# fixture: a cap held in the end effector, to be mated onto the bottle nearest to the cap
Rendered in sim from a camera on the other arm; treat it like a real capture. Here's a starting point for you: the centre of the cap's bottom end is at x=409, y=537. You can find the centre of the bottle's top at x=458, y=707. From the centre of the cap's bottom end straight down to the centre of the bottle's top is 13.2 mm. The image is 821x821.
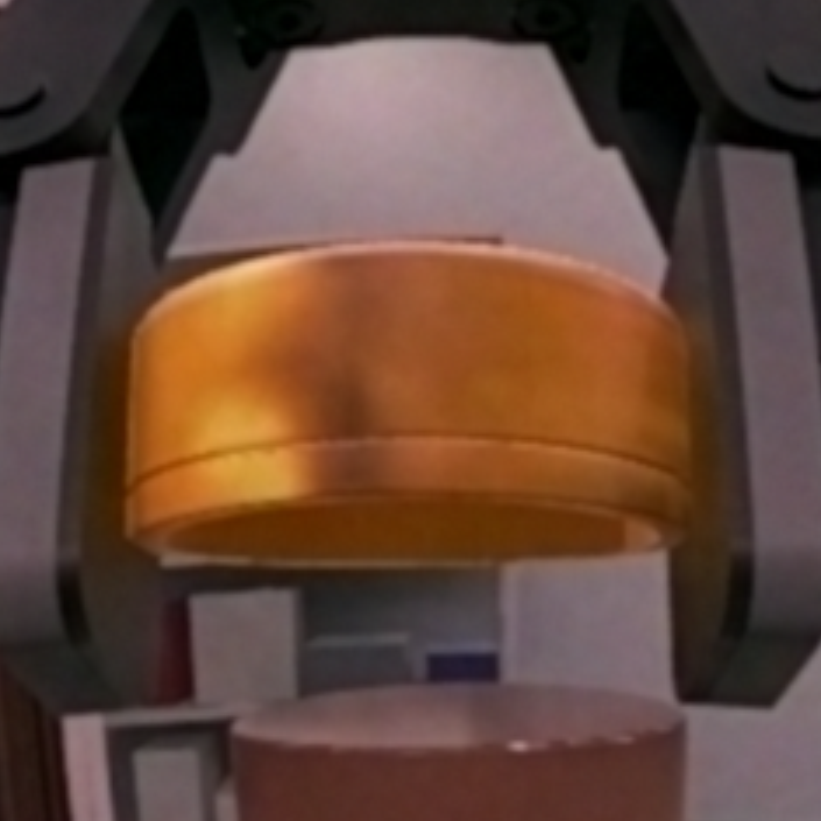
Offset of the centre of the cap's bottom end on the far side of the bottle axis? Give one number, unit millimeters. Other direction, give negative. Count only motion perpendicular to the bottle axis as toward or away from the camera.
-3

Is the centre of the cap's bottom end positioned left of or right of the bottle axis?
Left

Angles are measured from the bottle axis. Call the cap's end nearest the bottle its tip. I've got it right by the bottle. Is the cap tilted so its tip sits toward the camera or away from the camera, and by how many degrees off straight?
Tip toward the camera, 7.7°
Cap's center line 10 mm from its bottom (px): x=409, y=406
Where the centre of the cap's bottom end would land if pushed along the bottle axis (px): x=413, y=713
